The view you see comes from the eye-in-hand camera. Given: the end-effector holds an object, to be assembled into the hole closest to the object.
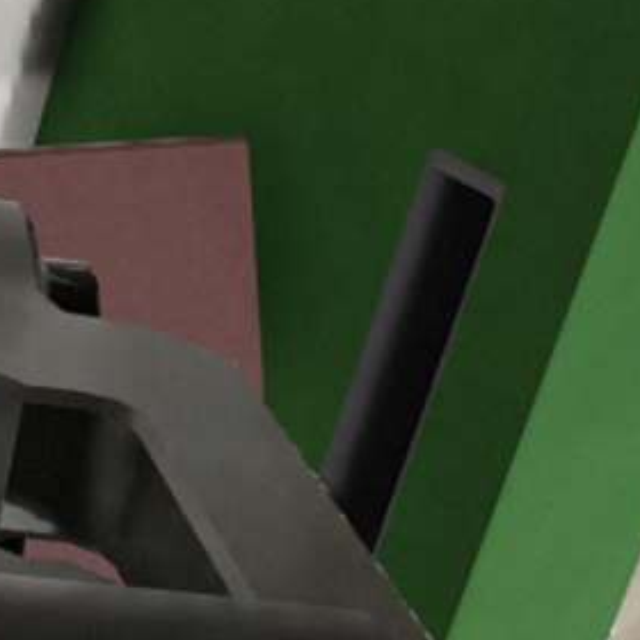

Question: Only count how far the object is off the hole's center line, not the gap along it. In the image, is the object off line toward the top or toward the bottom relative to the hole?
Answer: Toward the top
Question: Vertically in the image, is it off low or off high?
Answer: High
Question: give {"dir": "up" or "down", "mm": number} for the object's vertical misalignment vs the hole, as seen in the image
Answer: {"dir": "up", "mm": 5.8}
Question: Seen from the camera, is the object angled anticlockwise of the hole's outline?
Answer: Yes
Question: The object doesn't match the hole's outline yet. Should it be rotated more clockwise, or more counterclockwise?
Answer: It should be rotated more clockwise.
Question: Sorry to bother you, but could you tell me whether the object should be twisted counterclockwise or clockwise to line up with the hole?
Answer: Clockwise
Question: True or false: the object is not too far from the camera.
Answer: False
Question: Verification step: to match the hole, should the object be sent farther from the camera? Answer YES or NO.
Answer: NO
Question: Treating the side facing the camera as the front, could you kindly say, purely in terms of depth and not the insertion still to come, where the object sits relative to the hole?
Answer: Behind it
